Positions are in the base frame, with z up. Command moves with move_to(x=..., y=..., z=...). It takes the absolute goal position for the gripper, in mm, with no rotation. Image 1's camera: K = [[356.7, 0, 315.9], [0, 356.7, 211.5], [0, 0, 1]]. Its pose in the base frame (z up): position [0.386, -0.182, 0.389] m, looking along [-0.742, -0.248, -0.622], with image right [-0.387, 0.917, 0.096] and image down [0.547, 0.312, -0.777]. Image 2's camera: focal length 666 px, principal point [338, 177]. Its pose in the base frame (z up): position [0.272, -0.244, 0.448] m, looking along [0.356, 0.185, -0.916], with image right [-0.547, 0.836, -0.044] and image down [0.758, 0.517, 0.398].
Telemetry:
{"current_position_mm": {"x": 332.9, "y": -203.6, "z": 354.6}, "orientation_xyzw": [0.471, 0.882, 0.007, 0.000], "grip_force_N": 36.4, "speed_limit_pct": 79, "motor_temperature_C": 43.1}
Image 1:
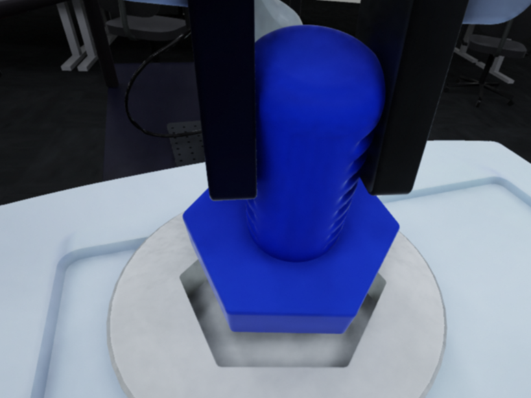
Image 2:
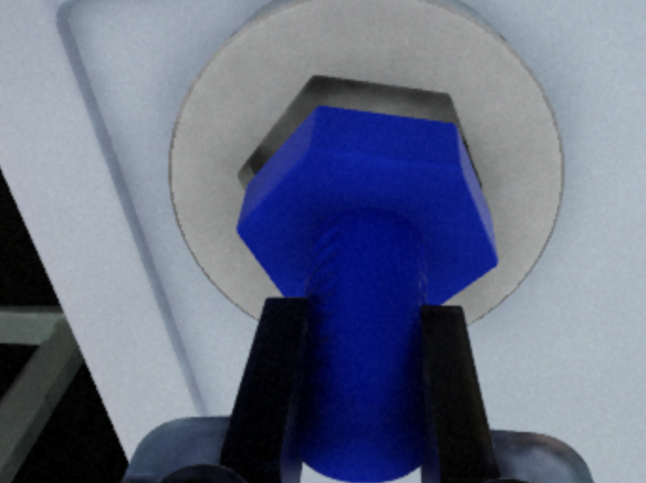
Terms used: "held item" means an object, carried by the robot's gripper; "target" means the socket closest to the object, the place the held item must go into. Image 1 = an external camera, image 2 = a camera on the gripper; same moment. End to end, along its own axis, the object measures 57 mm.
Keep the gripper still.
move_to(x=332.9, y=-203.6, z=354.6)
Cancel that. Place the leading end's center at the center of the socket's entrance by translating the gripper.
move_to(x=335.9, y=-203.2, z=345.1)
